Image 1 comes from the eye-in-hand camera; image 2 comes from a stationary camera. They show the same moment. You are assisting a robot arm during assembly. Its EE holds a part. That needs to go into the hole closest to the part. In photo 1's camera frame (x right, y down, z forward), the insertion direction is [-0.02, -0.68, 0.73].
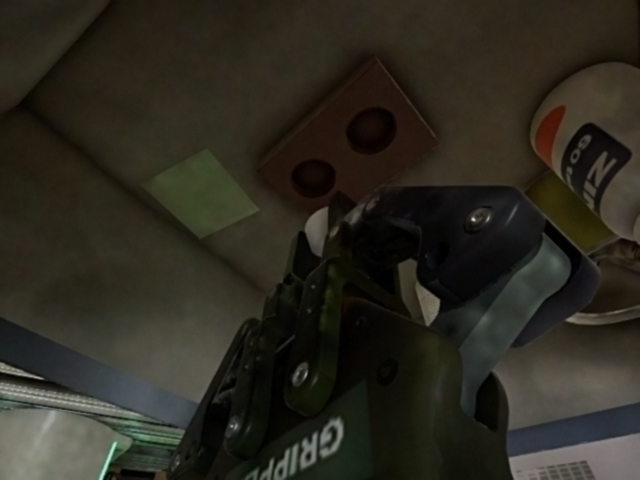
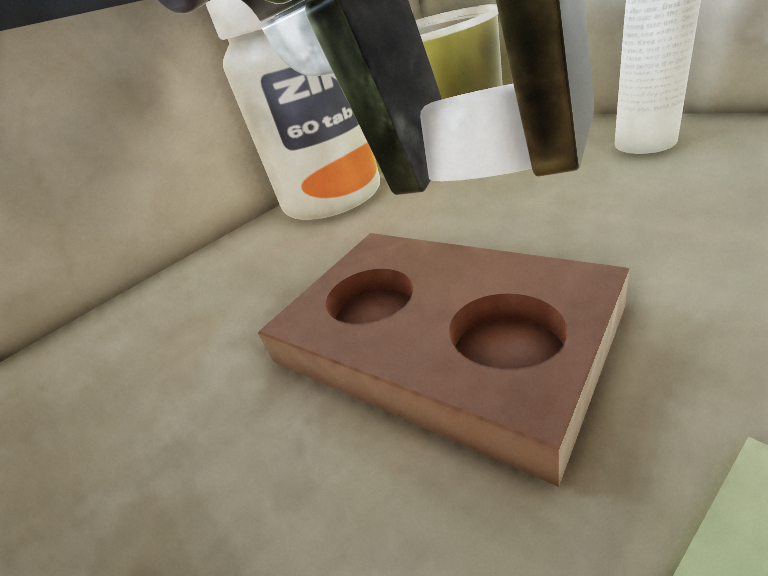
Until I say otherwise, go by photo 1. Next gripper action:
Swing the part's rear end 14.3° to the left and 6.1° toward the viewer, pivoting on its leading end. Move the part 7.5 mm to the left and 3.1 mm toward the viewer. Then push it straight in.
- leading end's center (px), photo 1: [328, 223]
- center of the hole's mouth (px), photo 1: [313, 179]
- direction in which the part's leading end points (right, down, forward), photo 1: [-0.27, -0.72, 0.64]
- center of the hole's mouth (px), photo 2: [505, 327]
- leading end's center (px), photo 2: [490, 168]
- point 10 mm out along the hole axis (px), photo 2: [502, 293]
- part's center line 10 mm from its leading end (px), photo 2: [484, 115]
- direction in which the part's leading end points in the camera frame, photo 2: [0.18, 0.92, 0.34]
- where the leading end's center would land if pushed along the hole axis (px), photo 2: [503, 305]
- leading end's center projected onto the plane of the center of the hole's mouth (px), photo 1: [326, 183]
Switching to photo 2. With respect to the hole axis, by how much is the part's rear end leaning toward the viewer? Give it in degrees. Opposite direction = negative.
-15.5
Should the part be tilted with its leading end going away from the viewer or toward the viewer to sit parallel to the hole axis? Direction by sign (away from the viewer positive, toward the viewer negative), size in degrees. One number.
15.5
